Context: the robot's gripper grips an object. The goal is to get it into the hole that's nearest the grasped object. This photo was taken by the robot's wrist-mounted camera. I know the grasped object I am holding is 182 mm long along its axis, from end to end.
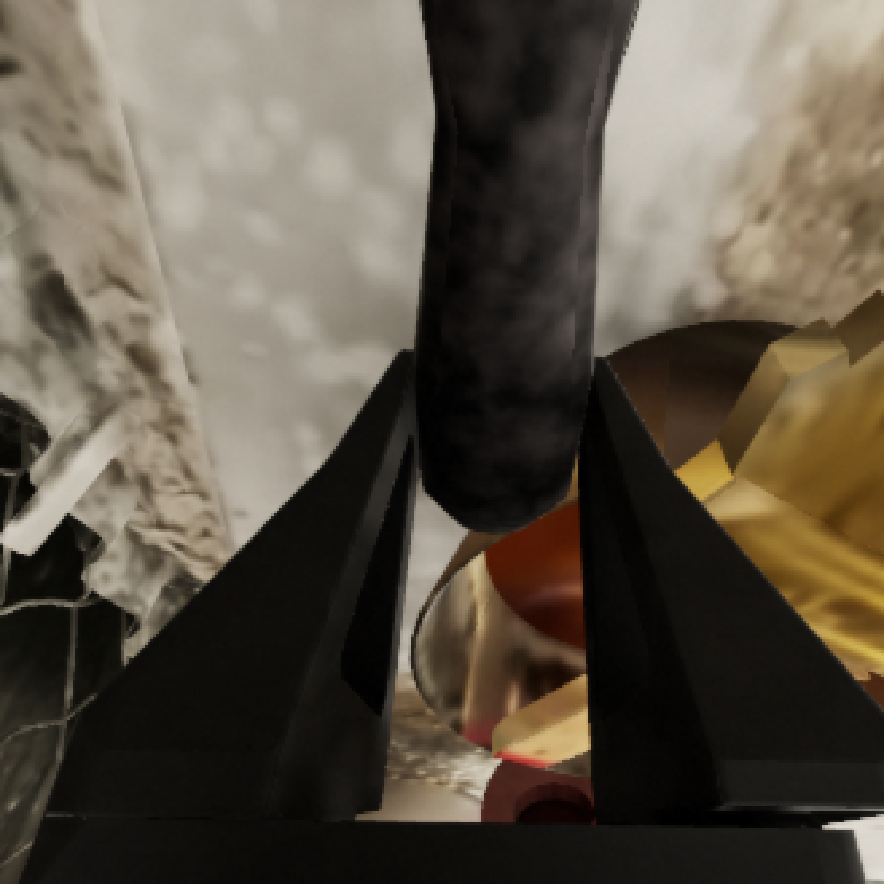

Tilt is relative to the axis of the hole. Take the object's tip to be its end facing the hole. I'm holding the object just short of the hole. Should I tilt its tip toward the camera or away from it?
Toward the camera.

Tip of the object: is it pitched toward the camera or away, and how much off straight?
Away, 4°

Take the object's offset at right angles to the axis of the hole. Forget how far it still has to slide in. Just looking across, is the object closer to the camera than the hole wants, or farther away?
farther away

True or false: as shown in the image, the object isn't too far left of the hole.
False

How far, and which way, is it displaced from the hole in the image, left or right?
11.5 mm left

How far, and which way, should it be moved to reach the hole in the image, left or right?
11.5 mm right

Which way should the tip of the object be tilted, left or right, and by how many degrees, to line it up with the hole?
Right, 7 degrees

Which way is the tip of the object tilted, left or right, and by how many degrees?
Left, 7 degrees

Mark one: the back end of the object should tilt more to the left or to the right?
left
